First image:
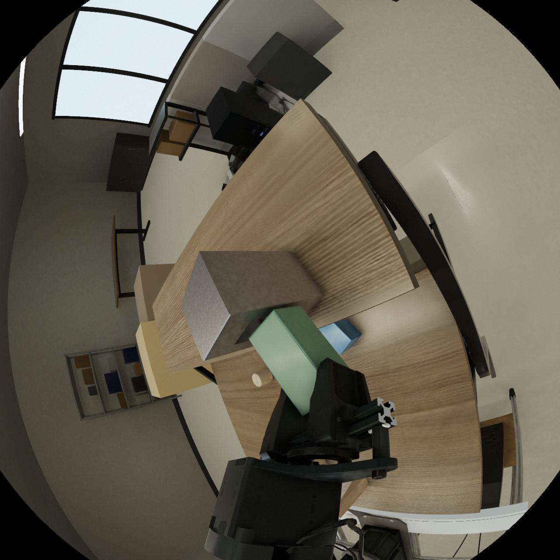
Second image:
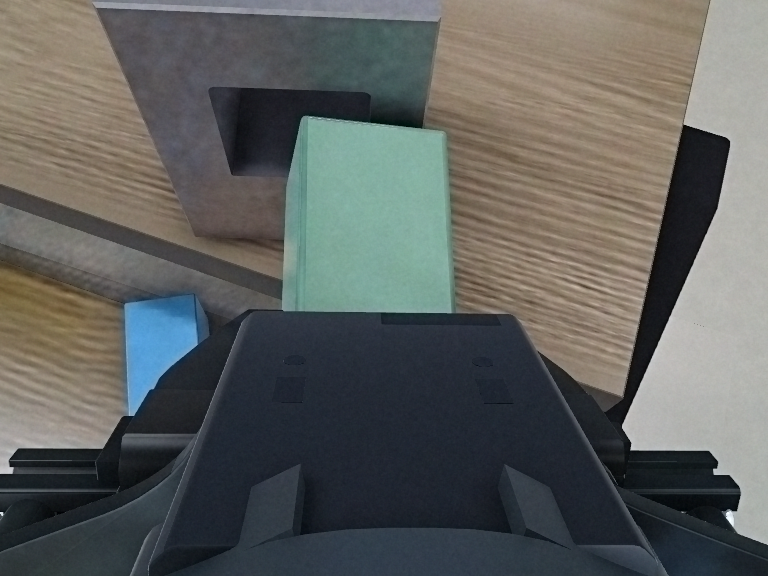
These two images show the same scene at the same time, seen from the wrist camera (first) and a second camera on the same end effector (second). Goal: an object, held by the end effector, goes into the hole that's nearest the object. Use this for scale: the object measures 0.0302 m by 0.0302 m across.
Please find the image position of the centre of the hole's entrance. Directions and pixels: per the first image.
(260, 328)
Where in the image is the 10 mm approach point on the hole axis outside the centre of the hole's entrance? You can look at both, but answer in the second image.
(292, 176)
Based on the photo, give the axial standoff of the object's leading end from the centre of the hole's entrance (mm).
4.0
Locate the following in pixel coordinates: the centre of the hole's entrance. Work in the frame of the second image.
(295, 137)
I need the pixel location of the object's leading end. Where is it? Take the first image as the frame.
(274, 321)
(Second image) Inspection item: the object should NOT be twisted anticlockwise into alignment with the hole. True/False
False
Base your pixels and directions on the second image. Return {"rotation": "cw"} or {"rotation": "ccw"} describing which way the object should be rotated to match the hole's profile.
{"rotation": "ccw"}
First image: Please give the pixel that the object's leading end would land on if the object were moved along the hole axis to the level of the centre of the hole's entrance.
(271, 316)
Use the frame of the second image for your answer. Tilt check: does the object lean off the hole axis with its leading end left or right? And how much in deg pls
2 degrees left
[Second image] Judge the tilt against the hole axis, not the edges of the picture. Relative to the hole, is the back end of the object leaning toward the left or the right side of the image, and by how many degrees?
Toward the right side, 2 degrees
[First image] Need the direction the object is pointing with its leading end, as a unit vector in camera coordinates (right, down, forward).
[-0.56, -0.71, 0.42]
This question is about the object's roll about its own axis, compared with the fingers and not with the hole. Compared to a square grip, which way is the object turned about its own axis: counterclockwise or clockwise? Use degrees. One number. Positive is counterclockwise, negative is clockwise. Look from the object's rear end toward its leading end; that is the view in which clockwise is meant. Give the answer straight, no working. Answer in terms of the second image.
-10
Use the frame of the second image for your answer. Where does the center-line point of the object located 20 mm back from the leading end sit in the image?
(362, 241)
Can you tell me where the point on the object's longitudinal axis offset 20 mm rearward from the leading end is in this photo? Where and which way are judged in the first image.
(291, 345)
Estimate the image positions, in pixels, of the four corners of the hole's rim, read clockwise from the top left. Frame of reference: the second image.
(206, 86), (371, 92), (368, 180), (231, 175)
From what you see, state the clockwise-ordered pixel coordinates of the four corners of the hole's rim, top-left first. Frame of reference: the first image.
(251, 320), (288, 311), (267, 335), (233, 345)
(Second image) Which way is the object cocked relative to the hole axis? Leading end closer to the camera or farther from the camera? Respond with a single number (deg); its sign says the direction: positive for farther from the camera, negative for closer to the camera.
-3
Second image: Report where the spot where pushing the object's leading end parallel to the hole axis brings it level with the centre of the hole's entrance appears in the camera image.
(362, 143)
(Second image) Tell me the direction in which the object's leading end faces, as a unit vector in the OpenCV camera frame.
[-0.02, -0.94, 0.35]
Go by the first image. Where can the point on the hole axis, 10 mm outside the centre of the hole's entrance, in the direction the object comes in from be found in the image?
(267, 340)
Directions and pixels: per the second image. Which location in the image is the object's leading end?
(361, 158)
